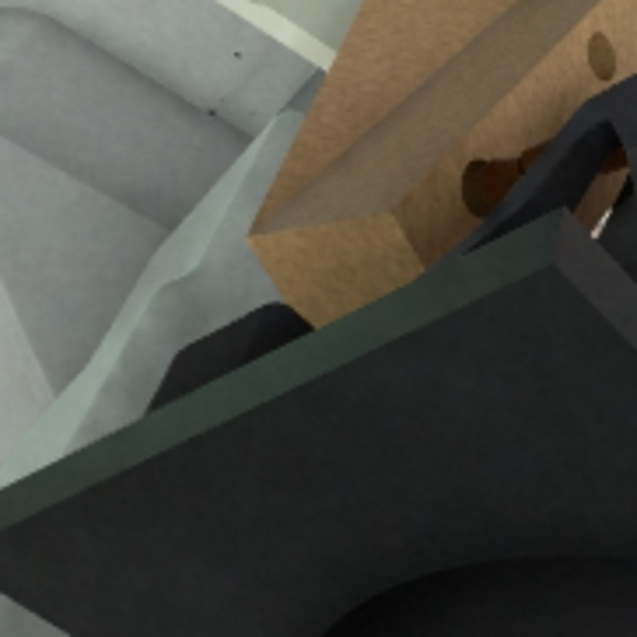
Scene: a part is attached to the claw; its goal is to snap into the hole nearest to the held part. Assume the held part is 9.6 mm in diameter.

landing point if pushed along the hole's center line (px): (486, 186)
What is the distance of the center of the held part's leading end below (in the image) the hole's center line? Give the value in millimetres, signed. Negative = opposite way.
0
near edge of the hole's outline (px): (461, 192)
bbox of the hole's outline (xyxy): [460, 159, 501, 218]
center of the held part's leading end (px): (498, 184)
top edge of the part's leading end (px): (491, 159)
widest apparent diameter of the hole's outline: 60 px
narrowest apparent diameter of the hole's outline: 40 px
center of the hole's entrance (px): (481, 188)
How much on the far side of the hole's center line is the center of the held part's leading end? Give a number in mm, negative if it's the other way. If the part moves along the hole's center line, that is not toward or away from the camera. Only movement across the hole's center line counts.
+2
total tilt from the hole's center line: 7°
